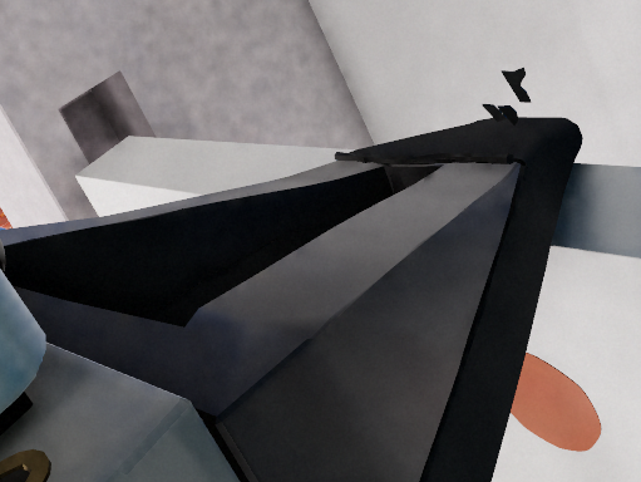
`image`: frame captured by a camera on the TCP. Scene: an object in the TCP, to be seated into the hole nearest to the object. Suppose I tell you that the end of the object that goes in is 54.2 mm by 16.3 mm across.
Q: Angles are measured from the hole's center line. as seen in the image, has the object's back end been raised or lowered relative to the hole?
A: it's been lowered.
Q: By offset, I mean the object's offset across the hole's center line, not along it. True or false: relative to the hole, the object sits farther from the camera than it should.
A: False
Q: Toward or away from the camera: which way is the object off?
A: Toward the camera
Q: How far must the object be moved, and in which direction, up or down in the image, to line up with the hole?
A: 14 mm up
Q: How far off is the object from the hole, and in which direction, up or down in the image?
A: 14 mm down
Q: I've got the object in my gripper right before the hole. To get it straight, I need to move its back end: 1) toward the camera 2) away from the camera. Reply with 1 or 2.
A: 2
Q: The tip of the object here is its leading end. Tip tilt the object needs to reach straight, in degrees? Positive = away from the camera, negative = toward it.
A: -3°
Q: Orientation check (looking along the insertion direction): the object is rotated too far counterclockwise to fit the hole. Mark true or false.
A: True
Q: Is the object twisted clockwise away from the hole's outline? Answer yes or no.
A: No
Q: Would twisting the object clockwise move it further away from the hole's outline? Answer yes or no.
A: No
